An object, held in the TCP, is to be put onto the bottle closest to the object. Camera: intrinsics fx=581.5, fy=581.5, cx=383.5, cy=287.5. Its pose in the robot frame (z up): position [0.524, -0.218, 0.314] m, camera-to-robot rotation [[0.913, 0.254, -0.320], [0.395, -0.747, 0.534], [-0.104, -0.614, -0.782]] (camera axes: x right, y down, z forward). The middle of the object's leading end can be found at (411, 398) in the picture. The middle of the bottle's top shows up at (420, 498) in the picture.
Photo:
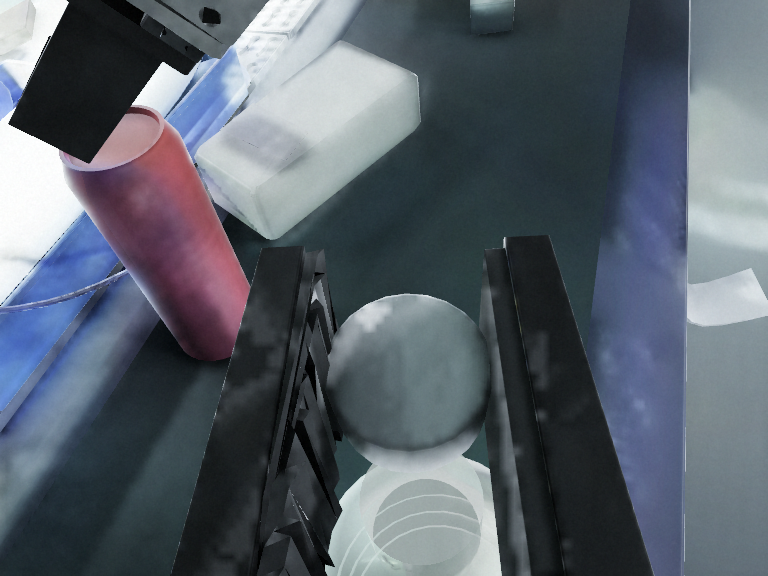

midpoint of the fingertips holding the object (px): (407, 309)
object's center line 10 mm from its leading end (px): (408, 374)
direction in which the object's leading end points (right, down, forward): [0.08, 0.51, 0.86]
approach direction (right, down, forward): [0.10, 0.61, 0.78]
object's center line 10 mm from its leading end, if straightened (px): (406, 367)
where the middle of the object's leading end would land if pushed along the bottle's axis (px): (417, 439)

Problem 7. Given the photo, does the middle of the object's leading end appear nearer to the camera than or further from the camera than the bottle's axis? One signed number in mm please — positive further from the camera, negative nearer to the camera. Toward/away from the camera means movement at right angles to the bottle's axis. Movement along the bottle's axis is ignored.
10.9

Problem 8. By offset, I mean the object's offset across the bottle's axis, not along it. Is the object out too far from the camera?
Yes

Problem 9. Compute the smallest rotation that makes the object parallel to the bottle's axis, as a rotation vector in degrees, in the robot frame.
[-6, -4, 0]

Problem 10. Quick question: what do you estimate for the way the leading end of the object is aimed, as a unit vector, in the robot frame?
[-0.07, 0.10, -0.99]

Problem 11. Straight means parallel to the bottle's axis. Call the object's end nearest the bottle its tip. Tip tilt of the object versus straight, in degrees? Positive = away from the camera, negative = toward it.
+7°

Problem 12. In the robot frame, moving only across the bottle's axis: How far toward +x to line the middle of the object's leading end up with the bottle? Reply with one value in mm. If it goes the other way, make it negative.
4.6

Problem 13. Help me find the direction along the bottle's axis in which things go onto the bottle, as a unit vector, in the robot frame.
[0.00, 0.00, -1.00]
